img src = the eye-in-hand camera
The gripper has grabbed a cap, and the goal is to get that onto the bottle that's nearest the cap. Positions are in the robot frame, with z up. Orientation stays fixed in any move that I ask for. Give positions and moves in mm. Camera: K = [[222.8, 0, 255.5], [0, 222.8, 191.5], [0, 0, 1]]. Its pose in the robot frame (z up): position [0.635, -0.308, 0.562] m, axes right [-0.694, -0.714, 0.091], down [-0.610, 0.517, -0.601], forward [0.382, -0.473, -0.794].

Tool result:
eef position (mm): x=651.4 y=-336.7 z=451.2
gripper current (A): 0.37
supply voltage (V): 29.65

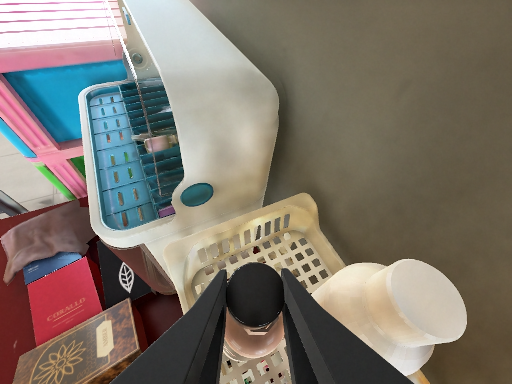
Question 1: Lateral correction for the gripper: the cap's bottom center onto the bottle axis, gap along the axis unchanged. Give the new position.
x=646.2 y=-337.4 z=451.2
